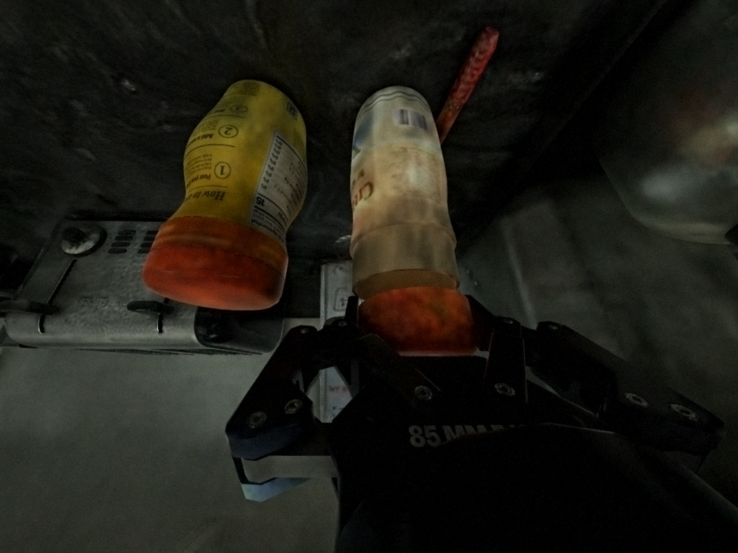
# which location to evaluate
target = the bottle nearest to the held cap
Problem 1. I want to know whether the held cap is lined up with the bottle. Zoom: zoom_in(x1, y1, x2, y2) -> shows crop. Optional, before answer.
zoom_in(290, 250, 470, 430)
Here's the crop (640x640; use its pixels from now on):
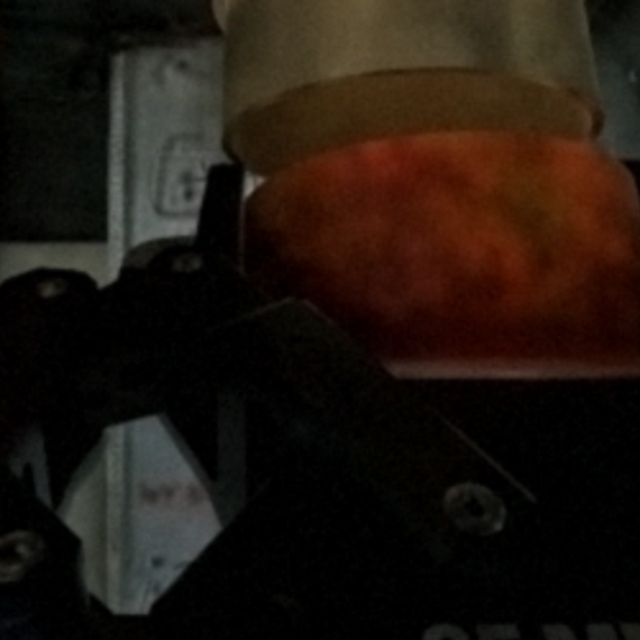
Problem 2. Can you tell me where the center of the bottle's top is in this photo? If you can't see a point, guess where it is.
(406, 145)
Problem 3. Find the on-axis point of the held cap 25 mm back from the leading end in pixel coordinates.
(444, 343)
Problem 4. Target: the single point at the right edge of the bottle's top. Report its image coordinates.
(602, 132)
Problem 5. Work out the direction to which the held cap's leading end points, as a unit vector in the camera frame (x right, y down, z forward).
[-0.01, -0.88, 0.48]
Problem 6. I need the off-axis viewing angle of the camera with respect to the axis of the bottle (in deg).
71°
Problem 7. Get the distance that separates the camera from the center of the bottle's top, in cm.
14.9 cm
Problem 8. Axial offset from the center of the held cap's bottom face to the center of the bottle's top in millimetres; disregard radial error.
9.6 mm
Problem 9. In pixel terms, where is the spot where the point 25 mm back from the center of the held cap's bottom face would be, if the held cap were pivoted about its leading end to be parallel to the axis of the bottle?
(440, 344)
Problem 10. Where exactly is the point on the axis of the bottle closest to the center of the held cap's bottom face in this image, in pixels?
(409, 194)
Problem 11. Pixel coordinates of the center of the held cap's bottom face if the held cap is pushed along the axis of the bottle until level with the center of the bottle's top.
(426, 166)
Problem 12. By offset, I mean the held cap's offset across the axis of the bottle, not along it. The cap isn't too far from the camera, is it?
Yes, it is.
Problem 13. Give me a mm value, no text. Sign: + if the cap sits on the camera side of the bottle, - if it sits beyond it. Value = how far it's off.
-14.0
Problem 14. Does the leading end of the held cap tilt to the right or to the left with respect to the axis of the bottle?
left
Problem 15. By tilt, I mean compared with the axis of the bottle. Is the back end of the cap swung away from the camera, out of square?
No
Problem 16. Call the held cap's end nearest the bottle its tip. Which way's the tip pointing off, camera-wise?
Away from the camera.
